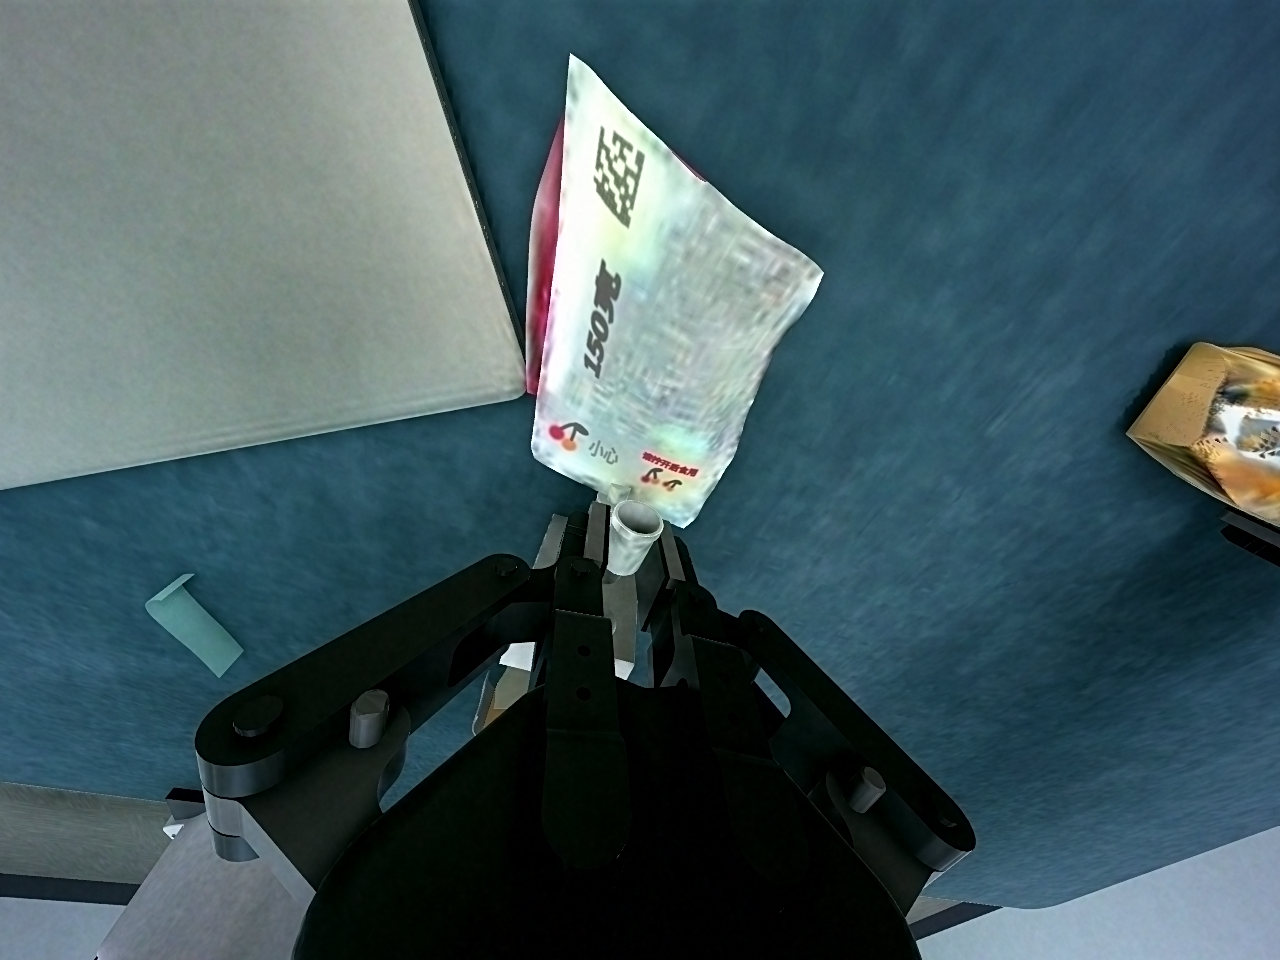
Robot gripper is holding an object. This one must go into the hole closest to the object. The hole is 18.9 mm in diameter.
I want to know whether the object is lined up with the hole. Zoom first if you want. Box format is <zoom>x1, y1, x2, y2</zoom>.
<zoom>480, 450, 720, 690</zoom>
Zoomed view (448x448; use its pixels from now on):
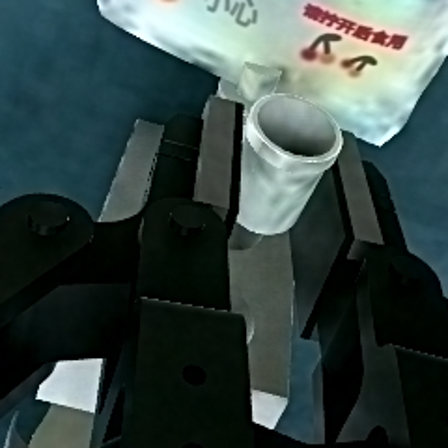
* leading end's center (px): (259, 207)
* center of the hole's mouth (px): (211, 316)
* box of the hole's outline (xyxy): [167, 280, 254, 356]
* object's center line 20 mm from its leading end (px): (293, 133)
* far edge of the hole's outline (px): (225, 285)
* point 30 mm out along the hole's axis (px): (255, 216)
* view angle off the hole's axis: 41°
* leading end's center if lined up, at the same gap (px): (259, 207)
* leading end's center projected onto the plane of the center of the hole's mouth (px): (212, 317)
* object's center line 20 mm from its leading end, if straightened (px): (294, 127)
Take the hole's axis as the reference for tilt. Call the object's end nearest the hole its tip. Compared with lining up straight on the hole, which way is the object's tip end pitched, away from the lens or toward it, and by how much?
Away from the lens, 5°
